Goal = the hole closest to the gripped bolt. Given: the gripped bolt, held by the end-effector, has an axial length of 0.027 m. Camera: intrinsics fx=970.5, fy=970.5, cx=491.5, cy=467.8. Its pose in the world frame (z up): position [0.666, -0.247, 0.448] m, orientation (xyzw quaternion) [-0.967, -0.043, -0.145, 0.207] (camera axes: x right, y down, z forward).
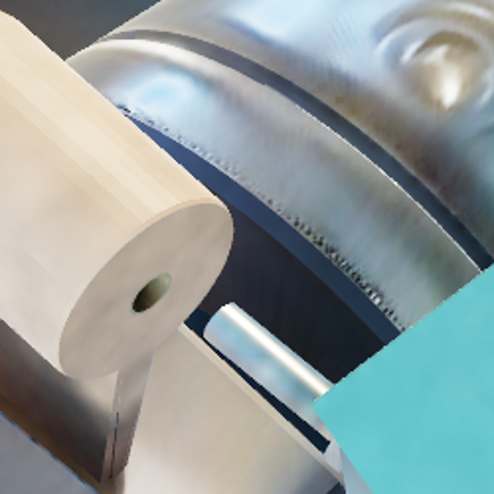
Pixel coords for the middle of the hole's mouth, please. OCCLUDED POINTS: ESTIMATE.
(150, 294)

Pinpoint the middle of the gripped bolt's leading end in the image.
(219, 321)

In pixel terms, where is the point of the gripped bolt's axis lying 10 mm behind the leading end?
(278, 369)

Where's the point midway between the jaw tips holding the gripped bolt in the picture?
(398, 478)

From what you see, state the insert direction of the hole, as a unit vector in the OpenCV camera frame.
[-0.75, -0.67, 0.04]

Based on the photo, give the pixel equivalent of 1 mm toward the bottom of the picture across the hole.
7.3

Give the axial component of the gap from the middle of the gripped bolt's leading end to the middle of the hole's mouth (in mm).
12.2

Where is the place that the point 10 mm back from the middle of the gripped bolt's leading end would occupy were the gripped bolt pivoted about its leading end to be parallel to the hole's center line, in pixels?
(276, 372)

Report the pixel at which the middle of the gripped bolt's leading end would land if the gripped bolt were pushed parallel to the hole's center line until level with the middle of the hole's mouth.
(150, 259)

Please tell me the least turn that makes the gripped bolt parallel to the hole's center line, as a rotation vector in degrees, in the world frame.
[1, 1, -2]

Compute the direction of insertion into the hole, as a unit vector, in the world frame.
[-0.80, 0.61, 0.00]

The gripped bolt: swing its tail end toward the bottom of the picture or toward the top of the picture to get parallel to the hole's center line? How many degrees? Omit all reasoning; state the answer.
2.6 deg down

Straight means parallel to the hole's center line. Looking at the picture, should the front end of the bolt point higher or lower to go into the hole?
higher

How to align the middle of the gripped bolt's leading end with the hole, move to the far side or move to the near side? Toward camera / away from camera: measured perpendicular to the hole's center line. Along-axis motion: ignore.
far side

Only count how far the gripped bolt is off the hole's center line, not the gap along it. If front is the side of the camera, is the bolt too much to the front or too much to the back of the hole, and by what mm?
Too much to the front, 7.5 mm.
